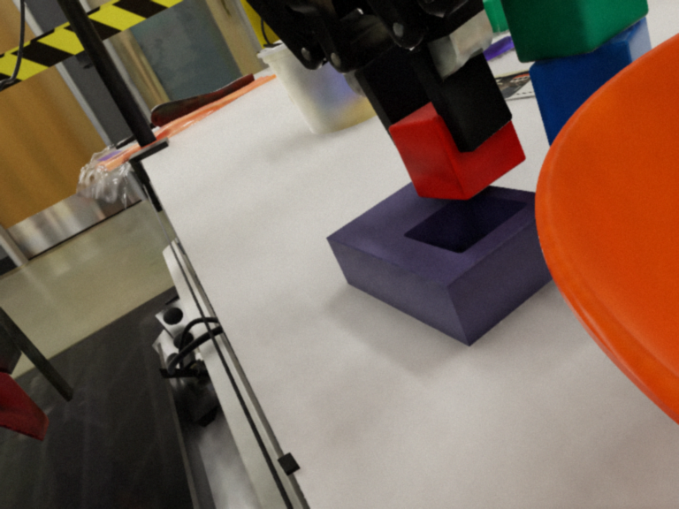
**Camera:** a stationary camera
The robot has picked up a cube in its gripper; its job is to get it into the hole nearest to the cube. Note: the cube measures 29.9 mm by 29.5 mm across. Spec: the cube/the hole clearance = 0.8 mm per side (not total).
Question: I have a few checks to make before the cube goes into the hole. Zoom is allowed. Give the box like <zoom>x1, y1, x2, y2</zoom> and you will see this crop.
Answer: <zoom>350, 80, 600, 330</zoom>
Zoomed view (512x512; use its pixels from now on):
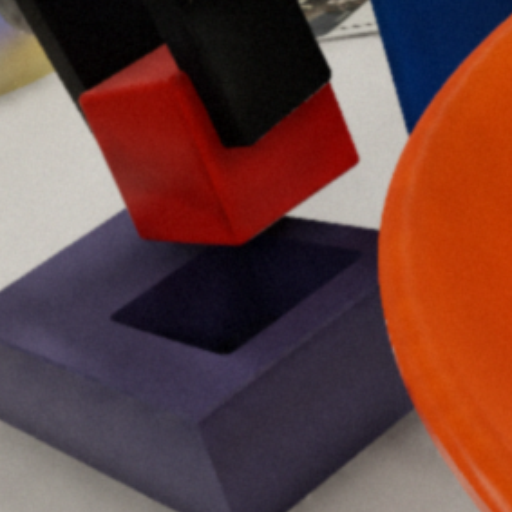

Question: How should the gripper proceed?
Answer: Tilt the cube's top 3.6° right and 5.0° to the near side, pivoting on its bottom. Move the cube 0.69 cm left and 2.06 cm to the near side. Then push it straight in.

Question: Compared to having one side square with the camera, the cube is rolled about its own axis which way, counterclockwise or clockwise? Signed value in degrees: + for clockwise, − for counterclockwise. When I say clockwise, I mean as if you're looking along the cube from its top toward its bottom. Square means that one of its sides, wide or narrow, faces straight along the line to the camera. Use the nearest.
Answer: -34.3

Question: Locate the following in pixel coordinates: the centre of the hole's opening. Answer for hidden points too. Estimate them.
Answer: (230, 287)

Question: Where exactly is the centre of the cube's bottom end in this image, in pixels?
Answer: (246, 204)

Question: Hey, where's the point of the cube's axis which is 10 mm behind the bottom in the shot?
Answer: (226, 153)

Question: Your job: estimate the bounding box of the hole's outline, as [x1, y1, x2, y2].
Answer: [105, 229, 368, 357]

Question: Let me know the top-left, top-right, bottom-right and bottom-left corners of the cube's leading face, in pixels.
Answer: (138, 242), (252, 166), (364, 162), (239, 249)

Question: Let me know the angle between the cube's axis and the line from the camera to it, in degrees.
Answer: 72.1°

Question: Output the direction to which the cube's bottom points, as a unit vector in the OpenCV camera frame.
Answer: [0.44, 0.84, 0.33]

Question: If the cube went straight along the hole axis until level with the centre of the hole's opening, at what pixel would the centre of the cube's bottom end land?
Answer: (253, 225)

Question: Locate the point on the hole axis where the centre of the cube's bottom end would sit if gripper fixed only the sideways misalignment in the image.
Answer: (223, 264)

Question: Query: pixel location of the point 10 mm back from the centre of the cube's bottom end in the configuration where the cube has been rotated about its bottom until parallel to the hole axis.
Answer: (230, 153)
